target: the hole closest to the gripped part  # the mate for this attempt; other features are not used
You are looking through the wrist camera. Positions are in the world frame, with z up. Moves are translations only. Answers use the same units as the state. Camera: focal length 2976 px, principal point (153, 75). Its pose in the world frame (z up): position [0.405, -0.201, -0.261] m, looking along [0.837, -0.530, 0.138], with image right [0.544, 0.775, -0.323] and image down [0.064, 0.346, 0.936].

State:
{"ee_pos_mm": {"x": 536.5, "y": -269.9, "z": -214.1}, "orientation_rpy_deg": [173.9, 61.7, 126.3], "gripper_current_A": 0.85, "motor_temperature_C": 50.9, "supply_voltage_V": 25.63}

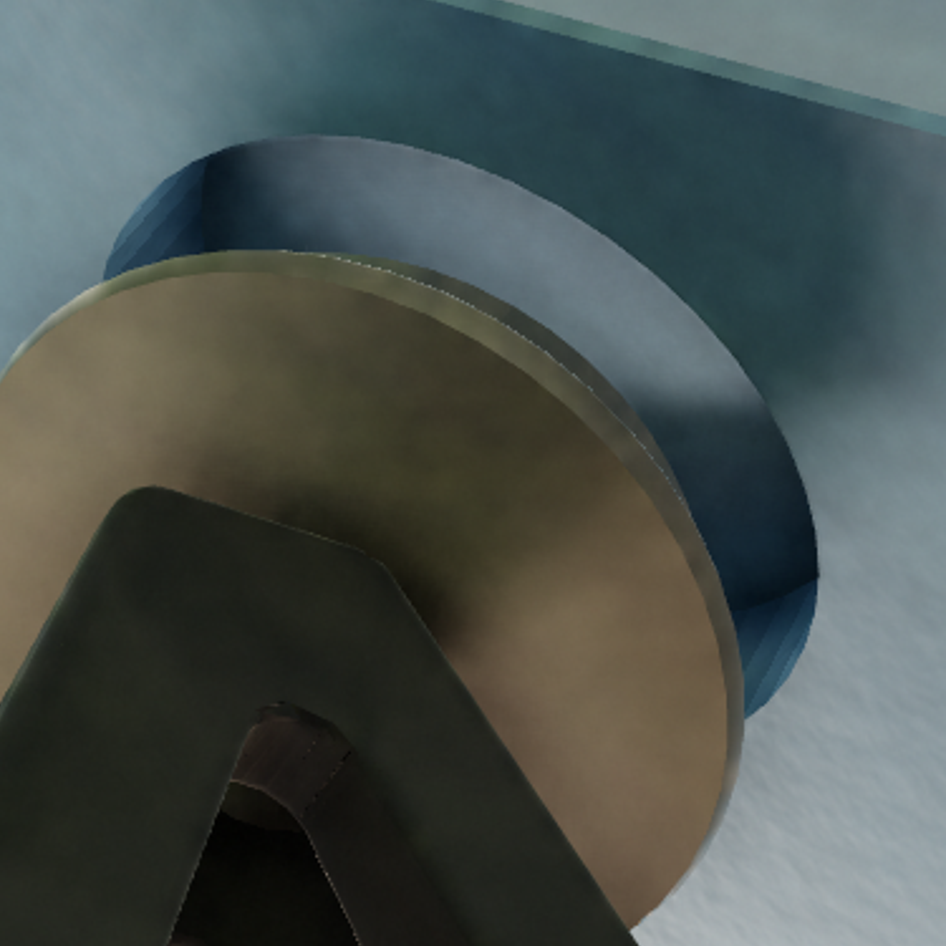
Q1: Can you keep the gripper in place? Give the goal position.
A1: {"x": 536.5, "y": -269.9, "z": -214.1}
